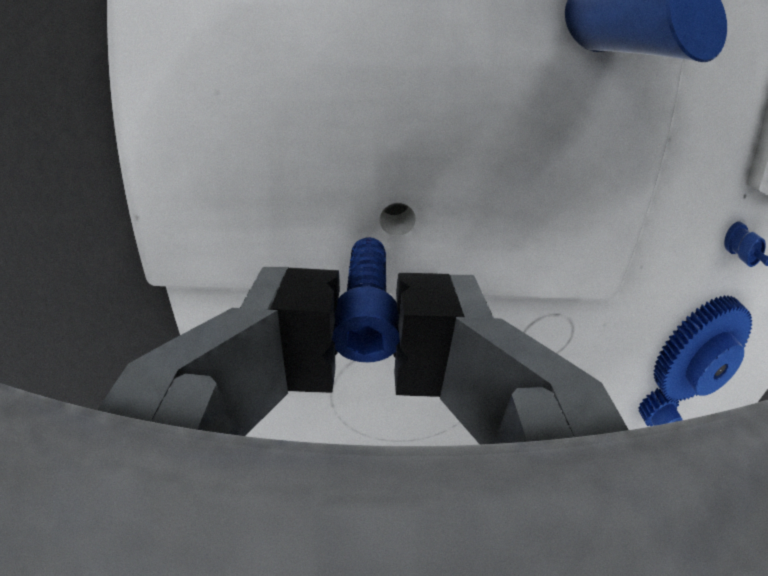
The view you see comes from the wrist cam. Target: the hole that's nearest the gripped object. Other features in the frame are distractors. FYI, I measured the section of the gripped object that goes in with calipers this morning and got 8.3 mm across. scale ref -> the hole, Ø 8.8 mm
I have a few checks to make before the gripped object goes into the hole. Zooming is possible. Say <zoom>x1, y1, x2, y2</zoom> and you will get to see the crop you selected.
<zoom>240, 150, 460, 370</zoom>
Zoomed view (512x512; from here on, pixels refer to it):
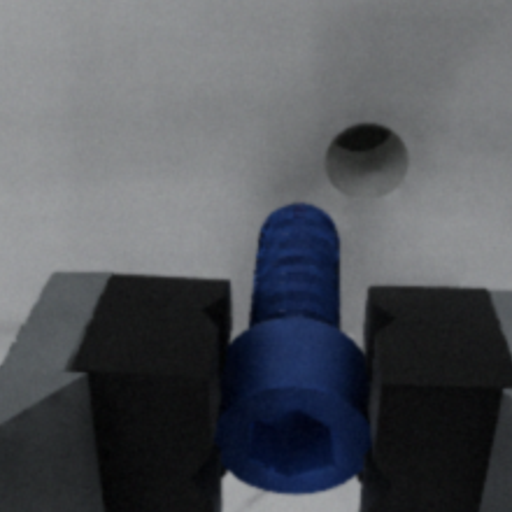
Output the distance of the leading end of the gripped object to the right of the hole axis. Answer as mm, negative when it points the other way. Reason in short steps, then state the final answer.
Leading end at (299, 236), hole at (366, 163)
Gap along the axis ≈ 8.4 mm
Pushed straight in, it lands at (299, 201)
Its miss has a component of 70.1 px left
Scale that way ≈ 9.16 px/mm
Offset = 70.1 / 9.16 = 7.7 mm
=> -7.7
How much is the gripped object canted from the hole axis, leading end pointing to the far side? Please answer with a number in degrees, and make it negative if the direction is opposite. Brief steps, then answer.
If it were straight, the gripped object would be seen about 28° from end-on
It's seen about 34° from end-on
Its tail end leans 34 - 28 = 6° to the far side, so its leading end points to the near side
=> -6
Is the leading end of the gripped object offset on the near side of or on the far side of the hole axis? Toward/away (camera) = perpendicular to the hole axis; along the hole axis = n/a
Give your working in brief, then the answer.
Leading end at (299, 236), hole at (366, 163)
Gap along the axis ≈ 8.4 mm
Pushed straight in, it lands at (299, 201)
Its miss has a component of 33.1 px to the far side
Scale that way ≈ 8.31 px/mm
Offset = 33.1 / 8.31 = 4.0 mm
=> Far side
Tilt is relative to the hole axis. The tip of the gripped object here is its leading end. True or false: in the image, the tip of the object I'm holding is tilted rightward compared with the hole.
True
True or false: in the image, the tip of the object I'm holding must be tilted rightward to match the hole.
False
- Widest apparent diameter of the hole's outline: 82 px
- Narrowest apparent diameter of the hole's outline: 75 px
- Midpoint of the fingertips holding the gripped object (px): (297, 344)
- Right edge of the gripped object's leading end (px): (340, 234)
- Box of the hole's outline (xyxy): [326, 125, 407, 200]
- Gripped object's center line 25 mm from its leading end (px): (294, 411)
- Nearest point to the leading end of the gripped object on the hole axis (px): (372, 195)
